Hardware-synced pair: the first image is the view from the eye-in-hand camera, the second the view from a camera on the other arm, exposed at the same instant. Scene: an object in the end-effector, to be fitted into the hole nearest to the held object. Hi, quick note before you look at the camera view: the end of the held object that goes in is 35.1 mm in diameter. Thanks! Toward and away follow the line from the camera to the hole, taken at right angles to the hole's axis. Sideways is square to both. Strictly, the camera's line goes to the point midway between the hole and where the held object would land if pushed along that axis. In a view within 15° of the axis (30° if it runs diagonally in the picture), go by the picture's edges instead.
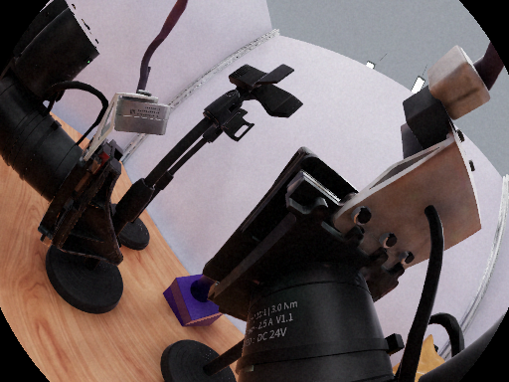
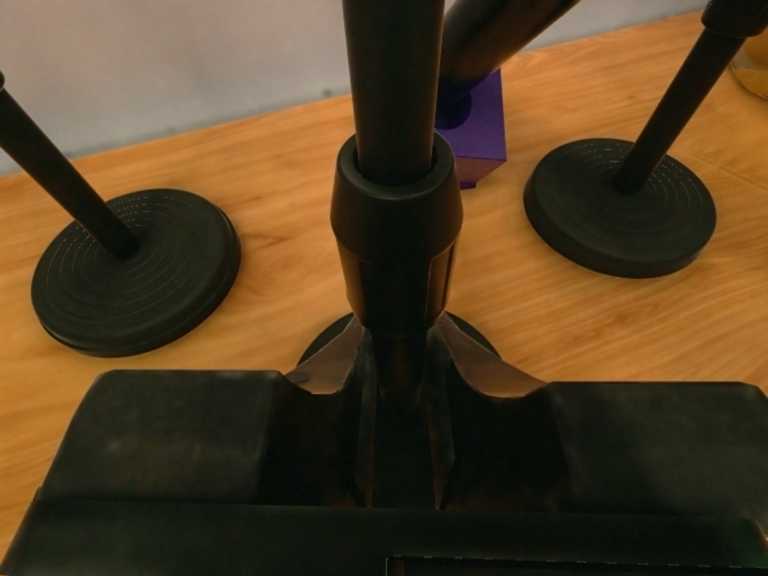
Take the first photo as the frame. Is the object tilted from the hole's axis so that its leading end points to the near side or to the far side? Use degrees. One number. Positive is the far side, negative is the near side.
7
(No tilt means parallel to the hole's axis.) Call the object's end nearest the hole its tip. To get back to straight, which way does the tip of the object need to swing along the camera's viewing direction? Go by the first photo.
Toward the camera
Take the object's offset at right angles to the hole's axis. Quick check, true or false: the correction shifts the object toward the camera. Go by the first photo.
True
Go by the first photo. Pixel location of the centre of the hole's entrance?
(202, 291)
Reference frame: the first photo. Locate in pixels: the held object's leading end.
(207, 286)
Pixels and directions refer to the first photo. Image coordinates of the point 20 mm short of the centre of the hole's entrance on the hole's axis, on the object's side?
(207, 286)
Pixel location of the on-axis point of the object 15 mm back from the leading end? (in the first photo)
(211, 283)
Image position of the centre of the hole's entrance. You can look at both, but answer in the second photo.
(441, 97)
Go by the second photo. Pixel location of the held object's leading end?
(440, 73)
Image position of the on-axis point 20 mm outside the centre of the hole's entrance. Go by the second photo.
(457, 75)
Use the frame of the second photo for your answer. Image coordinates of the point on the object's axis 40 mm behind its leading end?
(484, 28)
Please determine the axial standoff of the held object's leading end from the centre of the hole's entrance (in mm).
9 mm
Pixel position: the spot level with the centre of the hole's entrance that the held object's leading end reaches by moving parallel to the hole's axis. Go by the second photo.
(434, 82)
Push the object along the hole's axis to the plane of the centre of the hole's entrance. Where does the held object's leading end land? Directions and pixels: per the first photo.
(205, 288)
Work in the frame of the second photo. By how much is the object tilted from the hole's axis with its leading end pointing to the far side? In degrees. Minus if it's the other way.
1
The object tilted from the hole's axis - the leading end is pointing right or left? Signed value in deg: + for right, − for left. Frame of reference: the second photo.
-7
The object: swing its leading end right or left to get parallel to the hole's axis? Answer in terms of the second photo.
Right
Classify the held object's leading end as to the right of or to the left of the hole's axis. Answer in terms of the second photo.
Left
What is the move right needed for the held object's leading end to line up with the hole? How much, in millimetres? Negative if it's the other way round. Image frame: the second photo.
8
